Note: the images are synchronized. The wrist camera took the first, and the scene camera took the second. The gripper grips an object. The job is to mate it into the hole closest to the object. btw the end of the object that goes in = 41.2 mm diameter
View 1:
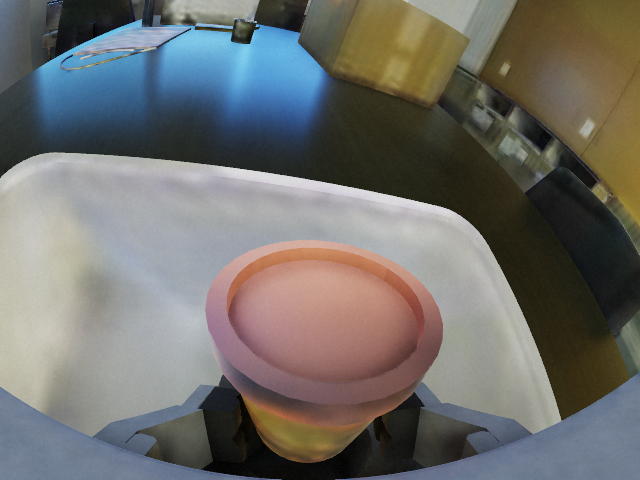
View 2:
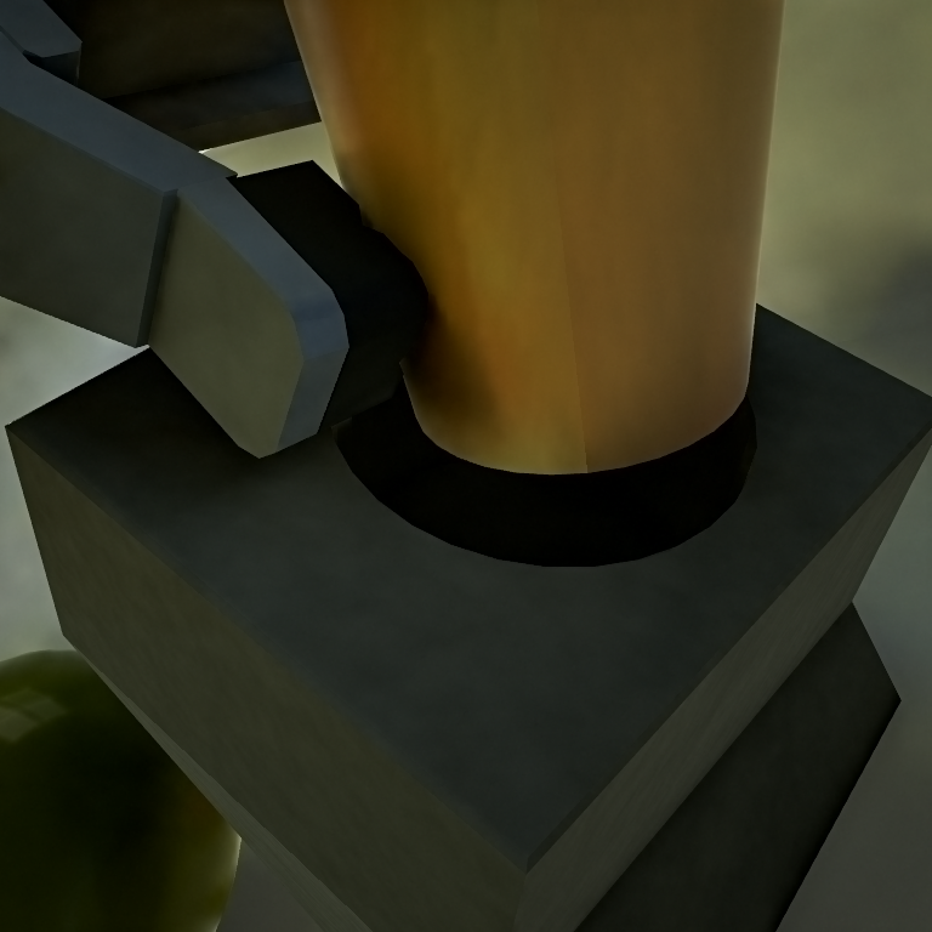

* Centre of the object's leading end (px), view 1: [306, 416]
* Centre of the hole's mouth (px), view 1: [303, 435]
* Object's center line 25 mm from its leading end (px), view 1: [313, 377]
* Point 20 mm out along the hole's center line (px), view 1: [310, 393]
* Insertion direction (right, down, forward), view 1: [-0.14, 0.98, 0.16]
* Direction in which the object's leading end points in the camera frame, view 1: [-0.12, 0.88, 0.46]
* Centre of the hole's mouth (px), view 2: [543, 401]
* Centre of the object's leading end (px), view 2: [578, 383]
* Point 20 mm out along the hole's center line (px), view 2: [568, 249]
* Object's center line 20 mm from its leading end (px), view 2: [559, 199]
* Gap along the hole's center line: 5.5 mm
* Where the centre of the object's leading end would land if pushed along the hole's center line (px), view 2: [570, 422]
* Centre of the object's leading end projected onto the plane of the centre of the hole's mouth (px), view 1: [304, 426]
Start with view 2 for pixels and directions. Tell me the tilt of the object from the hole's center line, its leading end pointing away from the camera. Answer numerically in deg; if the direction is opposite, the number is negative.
-11.3
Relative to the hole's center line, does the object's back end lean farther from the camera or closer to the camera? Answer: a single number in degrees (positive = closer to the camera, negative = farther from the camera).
-11.3
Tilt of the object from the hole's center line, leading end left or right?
Right
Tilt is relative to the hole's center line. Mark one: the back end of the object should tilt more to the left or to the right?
right
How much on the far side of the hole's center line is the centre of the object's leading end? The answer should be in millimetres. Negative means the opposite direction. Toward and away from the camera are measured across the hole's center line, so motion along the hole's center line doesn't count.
-2.6
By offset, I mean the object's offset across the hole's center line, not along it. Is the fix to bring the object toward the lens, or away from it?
Away from the lens, 2.6 mm.
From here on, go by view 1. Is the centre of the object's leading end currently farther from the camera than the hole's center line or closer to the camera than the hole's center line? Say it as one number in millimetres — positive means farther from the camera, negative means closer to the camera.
4.2
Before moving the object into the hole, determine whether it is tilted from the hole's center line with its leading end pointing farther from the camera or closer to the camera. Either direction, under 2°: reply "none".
Farther
